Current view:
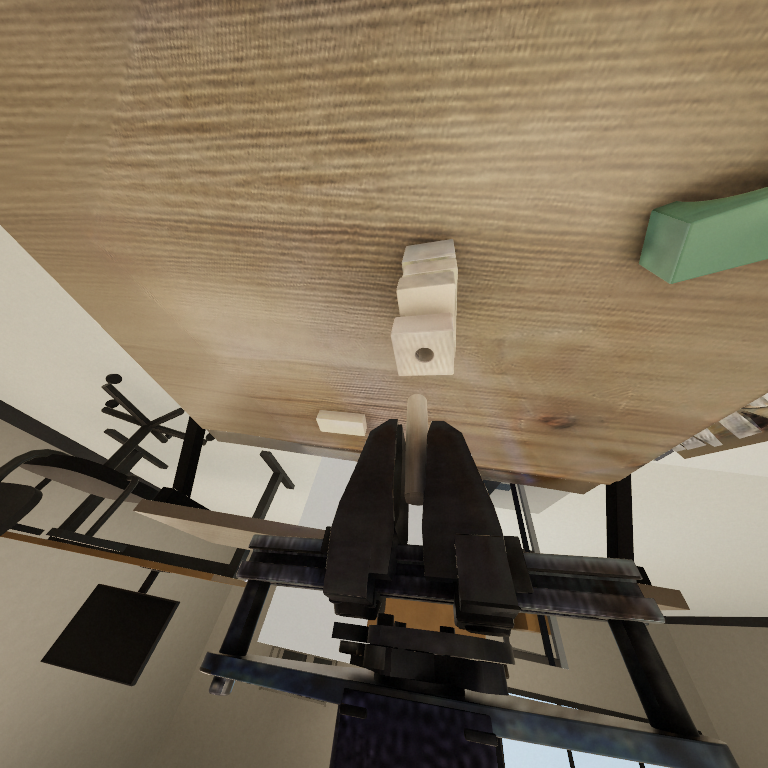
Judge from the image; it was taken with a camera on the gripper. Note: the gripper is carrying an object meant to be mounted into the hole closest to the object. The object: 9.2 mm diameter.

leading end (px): [417, 400]
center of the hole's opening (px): [424, 355]
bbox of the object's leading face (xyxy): [407, 393, 426, 407]
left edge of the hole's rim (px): [415, 355]
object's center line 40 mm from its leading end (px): [416, 477]
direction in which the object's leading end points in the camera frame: [0.11, -0.63, 0.77]
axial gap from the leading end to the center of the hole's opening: 2.4 cm
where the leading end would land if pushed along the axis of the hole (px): [419, 367]
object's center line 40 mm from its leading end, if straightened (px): [411, 483]

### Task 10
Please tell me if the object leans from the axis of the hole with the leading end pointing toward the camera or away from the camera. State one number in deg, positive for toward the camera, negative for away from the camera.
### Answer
-7

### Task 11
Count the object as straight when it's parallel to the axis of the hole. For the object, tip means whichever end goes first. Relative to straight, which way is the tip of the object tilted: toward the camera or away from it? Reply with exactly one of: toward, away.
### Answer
away

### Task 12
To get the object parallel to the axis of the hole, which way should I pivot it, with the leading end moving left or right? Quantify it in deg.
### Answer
right, 3 deg

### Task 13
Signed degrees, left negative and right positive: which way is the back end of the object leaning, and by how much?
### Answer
+3°

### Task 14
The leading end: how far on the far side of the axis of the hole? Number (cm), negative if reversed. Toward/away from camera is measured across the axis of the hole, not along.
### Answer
0.9
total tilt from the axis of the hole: 8 deg
